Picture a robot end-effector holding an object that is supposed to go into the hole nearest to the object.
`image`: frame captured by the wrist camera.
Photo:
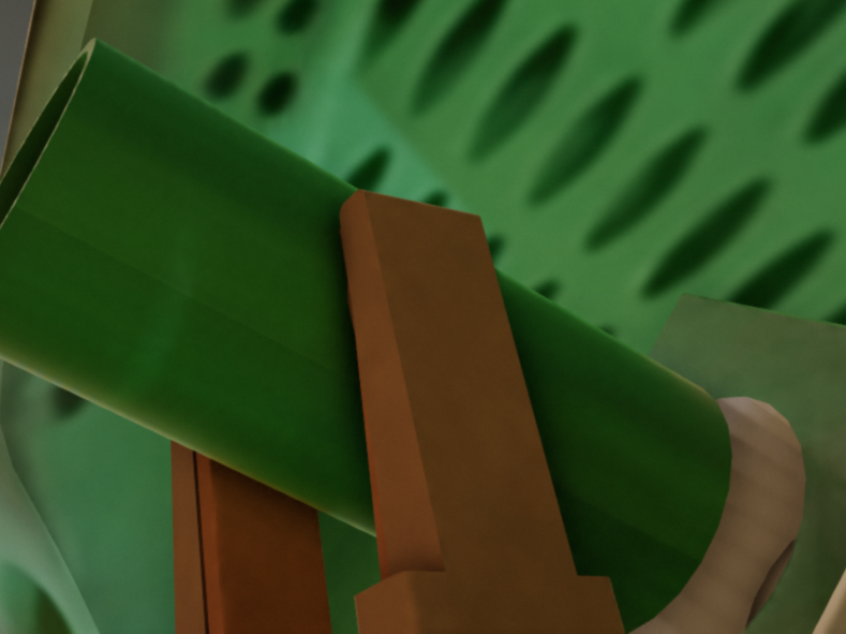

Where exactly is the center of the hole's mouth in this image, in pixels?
(687, 530)
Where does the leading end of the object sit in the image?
(633, 505)
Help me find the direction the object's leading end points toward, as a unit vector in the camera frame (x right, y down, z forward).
[0.82, 0.47, 0.33]
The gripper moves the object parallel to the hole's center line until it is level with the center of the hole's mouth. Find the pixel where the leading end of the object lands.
(664, 523)
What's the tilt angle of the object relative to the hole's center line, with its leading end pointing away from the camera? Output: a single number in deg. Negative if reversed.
0
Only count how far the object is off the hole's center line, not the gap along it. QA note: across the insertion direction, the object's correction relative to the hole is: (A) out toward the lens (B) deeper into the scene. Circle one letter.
A
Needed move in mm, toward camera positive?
4 mm
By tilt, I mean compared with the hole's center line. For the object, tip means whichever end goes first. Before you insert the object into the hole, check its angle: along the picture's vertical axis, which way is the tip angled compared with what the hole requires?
Up
